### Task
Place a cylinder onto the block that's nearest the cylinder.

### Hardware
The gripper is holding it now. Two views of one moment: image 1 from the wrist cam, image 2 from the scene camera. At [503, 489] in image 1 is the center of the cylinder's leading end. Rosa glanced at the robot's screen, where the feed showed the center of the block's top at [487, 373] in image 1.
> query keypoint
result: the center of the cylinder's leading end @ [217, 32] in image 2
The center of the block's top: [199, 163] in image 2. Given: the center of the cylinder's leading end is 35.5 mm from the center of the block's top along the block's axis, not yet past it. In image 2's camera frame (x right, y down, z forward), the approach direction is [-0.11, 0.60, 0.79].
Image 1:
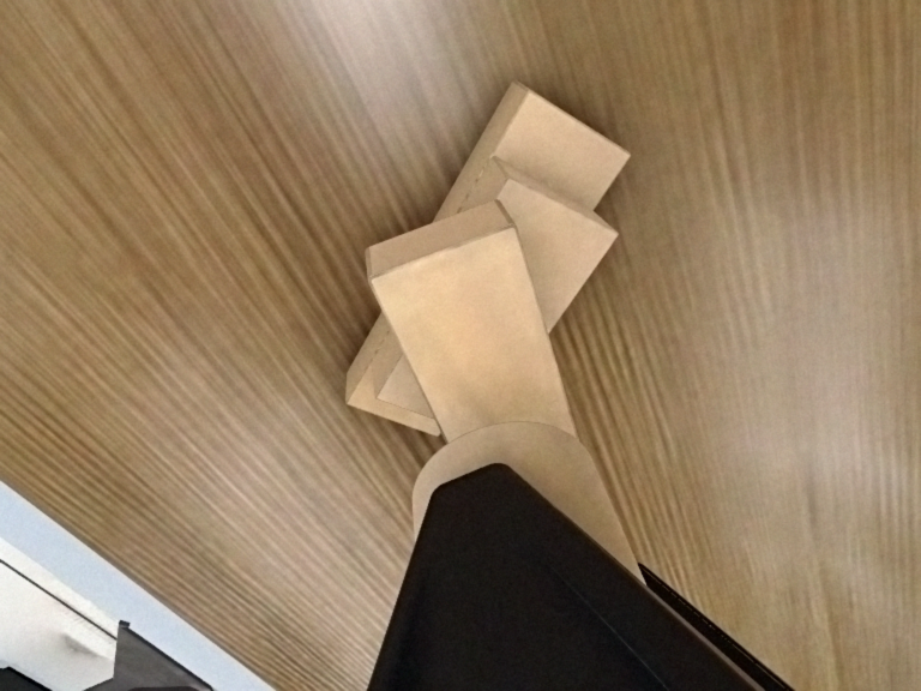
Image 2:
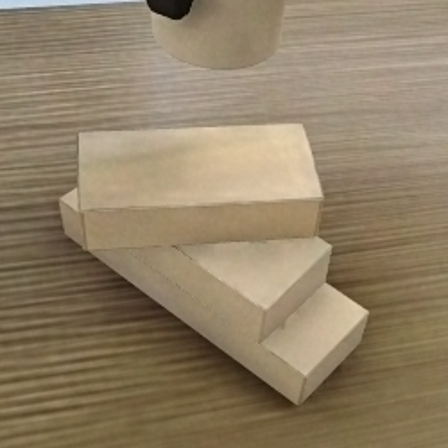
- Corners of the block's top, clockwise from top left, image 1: [366, 276], [518, 221], [580, 447], [463, 488]
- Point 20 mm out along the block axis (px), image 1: [508, 434]
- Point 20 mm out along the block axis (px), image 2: [201, 99]
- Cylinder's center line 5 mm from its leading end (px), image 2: [217, 12]
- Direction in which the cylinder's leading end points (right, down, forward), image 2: [-0.10, 0.63, 0.77]
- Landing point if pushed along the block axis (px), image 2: [211, 153]
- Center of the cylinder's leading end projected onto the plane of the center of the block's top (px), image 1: [466, 366]
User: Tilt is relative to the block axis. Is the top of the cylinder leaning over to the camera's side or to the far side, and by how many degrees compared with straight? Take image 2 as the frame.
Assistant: To the far side, 2 degrees.
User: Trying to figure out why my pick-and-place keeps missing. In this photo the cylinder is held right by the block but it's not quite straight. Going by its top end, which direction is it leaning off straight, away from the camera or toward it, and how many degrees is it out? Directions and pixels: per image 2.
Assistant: Away from the camera, 2°
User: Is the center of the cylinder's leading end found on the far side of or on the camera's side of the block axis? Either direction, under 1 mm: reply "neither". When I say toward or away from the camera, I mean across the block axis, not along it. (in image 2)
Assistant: Far side
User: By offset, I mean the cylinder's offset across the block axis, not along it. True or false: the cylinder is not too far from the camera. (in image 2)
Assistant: False
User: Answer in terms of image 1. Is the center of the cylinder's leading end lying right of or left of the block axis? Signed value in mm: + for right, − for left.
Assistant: -3.8
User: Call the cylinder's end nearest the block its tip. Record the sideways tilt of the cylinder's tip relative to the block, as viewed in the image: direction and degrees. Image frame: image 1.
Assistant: Right, 2°
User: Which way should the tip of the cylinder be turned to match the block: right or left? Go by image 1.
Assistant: Left
